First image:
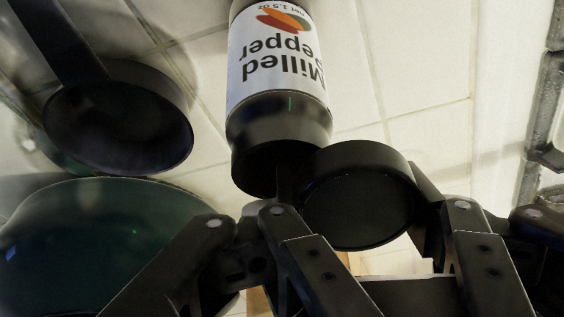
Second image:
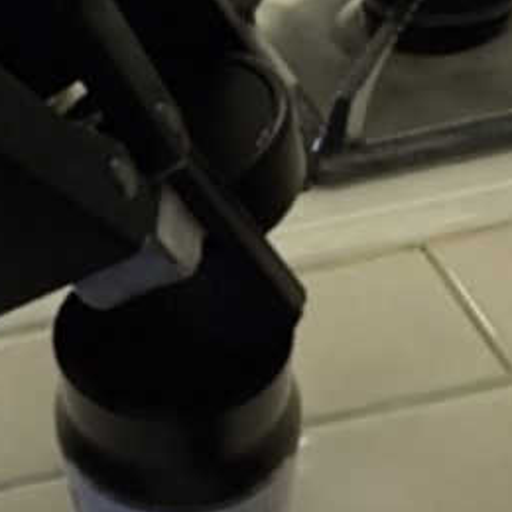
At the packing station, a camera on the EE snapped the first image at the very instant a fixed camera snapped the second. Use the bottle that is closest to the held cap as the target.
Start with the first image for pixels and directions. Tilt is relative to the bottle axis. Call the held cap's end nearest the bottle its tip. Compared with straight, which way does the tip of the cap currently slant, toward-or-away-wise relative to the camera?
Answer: Away from the camera
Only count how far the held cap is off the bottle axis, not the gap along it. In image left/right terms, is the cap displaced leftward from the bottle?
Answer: No
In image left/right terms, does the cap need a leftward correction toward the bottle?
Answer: Yes
